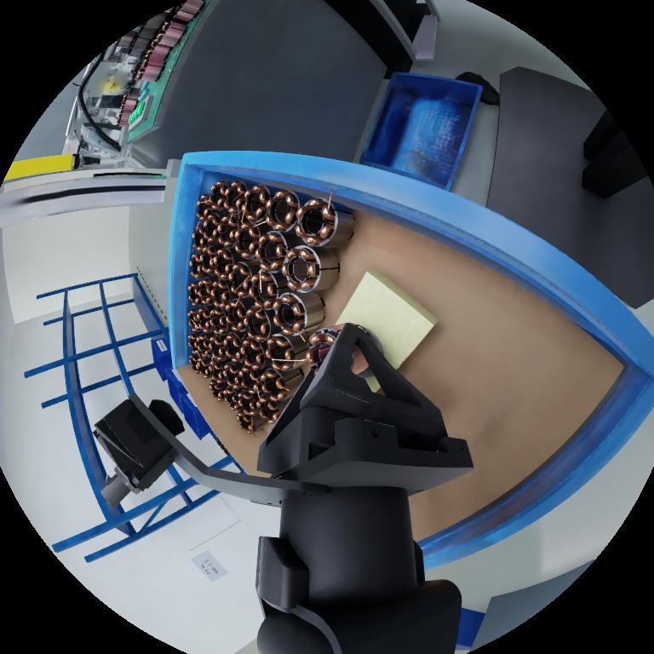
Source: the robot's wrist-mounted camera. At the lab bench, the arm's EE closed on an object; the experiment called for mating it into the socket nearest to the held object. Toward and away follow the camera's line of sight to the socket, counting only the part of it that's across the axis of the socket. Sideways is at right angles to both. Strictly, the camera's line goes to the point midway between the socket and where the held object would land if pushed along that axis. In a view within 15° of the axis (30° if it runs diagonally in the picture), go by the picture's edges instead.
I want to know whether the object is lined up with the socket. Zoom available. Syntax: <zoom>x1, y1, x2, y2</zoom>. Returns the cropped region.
<zoom>290, 290, 410, 410</zoom>
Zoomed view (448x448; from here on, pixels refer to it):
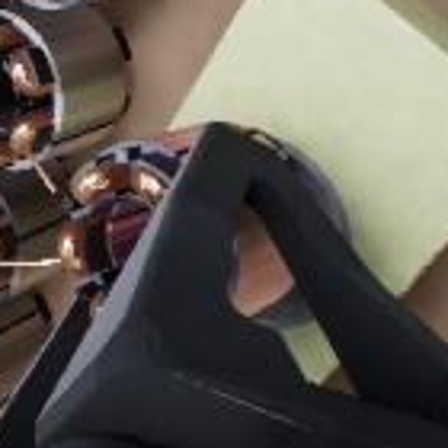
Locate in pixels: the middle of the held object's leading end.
(240, 211)
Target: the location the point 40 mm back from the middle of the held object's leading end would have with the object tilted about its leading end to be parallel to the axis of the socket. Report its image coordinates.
(117, 286)
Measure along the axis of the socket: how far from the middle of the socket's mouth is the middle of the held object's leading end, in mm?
7.2 mm
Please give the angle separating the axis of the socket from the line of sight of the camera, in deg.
35°
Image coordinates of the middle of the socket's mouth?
(255, 233)
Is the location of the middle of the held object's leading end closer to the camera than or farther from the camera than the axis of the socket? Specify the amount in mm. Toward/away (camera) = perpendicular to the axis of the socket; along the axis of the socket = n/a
closer, 4.8 mm
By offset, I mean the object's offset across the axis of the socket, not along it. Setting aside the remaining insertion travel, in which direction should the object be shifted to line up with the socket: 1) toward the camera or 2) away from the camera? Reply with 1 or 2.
2
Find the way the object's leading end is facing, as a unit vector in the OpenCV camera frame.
[0.64, -0.15, 0.75]
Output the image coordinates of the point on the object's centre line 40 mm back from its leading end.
(102, 264)
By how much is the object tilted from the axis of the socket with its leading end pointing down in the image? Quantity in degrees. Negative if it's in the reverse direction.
6
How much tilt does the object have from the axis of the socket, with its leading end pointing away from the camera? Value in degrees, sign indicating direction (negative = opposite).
-1
